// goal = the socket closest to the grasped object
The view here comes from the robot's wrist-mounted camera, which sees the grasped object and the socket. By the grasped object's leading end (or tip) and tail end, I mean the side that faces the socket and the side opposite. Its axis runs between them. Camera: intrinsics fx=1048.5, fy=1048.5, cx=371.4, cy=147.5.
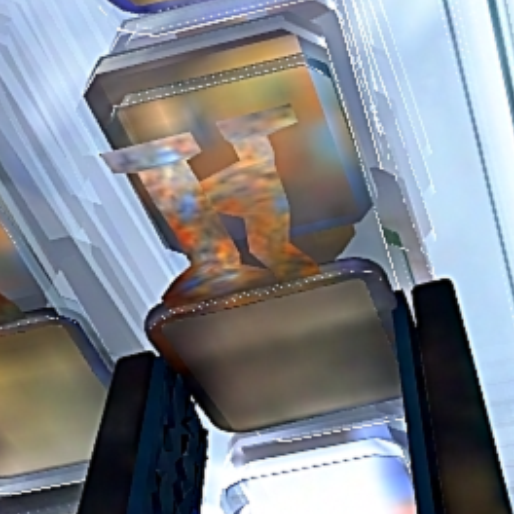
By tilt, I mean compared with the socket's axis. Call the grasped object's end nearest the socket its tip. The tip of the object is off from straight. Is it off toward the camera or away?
toward

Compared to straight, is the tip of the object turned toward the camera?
Yes

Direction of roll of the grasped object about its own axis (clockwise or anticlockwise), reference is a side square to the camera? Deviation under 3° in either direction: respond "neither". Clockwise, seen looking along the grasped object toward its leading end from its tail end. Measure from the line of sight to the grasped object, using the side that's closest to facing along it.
anticlockwise

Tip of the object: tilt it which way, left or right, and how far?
5° to the right

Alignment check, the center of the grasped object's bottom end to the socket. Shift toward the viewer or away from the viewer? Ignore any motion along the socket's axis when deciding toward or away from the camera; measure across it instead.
toward

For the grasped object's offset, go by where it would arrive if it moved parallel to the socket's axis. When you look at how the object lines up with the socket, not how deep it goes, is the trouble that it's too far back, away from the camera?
Yes

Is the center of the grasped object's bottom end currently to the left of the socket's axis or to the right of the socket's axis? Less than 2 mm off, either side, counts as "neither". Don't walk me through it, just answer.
neither
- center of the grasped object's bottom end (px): (292, 345)
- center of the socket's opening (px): (291, 281)
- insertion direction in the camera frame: [-0.06, -0.63, 0.77]
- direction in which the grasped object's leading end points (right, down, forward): [-0.13, -0.74, 0.66]
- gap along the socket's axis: 8.5 mm
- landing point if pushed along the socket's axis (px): (292, 303)
